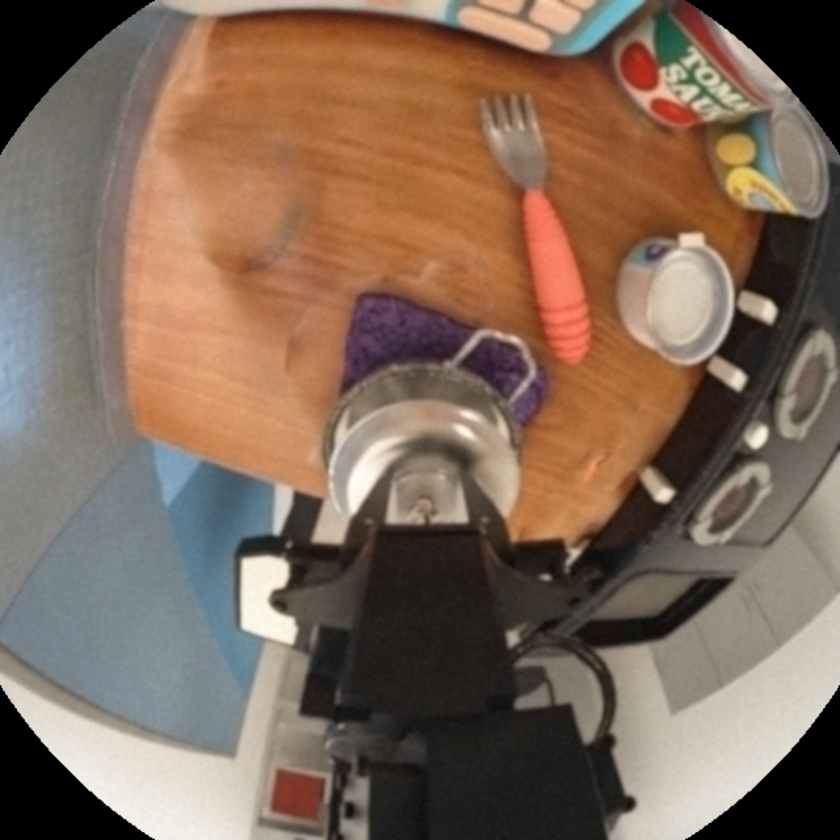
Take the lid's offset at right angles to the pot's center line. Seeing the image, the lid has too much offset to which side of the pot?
The right

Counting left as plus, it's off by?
-1.2 mm

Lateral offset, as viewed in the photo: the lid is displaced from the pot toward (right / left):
Right

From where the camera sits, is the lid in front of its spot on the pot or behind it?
behind

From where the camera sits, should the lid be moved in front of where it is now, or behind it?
in front

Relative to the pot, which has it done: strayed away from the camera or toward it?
away

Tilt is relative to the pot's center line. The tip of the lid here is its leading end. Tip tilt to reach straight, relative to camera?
6° toward the camera.

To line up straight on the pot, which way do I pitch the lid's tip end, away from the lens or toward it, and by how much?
Toward the lens, 6°

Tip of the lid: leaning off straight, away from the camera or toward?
Away
